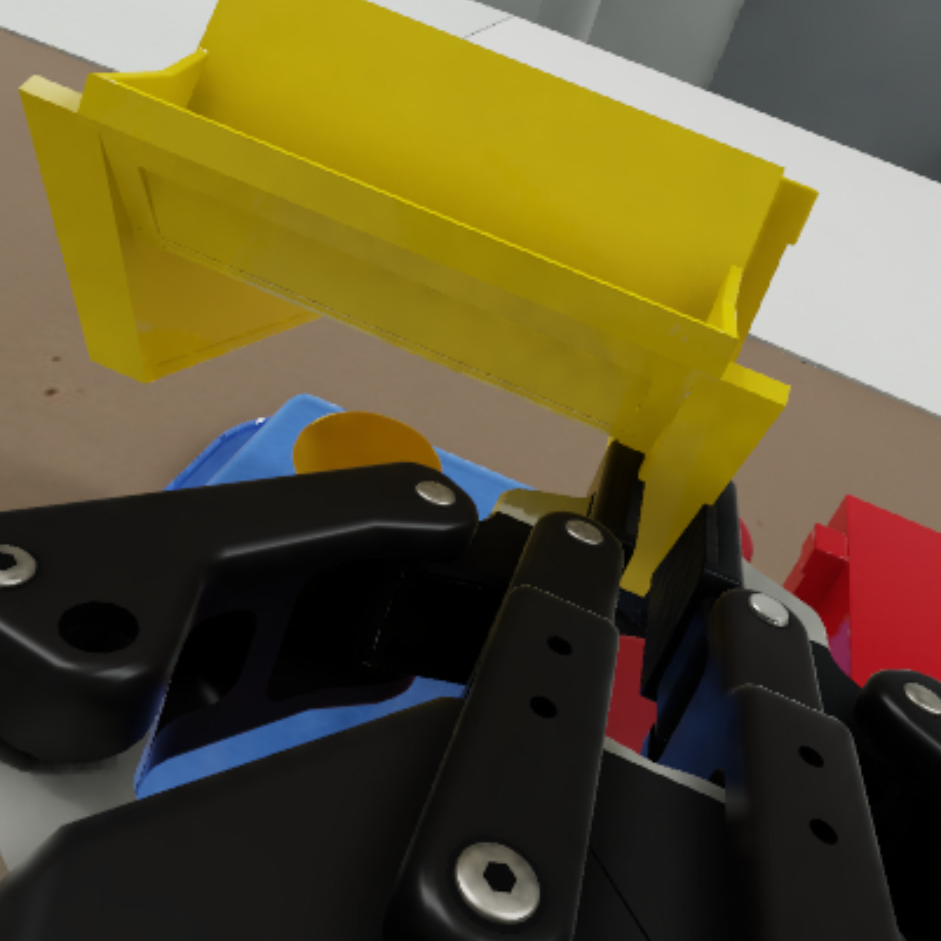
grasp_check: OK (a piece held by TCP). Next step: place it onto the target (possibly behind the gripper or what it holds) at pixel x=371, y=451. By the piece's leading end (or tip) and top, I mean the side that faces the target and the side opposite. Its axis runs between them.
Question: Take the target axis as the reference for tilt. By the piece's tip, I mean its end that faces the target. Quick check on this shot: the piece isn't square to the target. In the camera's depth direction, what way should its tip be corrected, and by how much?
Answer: Away from the camera, 17.9°

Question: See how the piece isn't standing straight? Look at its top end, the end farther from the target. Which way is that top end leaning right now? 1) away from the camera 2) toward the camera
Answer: 1

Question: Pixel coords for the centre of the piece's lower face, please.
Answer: x=445, y=396

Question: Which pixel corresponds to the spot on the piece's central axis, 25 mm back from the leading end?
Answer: x=480, y=305

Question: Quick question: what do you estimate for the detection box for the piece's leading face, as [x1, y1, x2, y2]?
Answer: [86, 286, 648, 600]

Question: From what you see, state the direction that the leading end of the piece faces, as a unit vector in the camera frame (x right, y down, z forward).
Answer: [-0.37, 0.91, 0.21]

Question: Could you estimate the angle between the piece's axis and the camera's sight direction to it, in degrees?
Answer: 74.1 degrees

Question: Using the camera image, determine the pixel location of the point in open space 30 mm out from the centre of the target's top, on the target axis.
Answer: x=397, y=358

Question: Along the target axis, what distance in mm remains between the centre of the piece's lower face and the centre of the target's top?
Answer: 23.5 mm

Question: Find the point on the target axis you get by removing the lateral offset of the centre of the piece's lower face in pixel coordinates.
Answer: x=391, y=379

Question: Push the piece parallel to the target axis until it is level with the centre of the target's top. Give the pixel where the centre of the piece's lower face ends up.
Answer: x=422, y=466
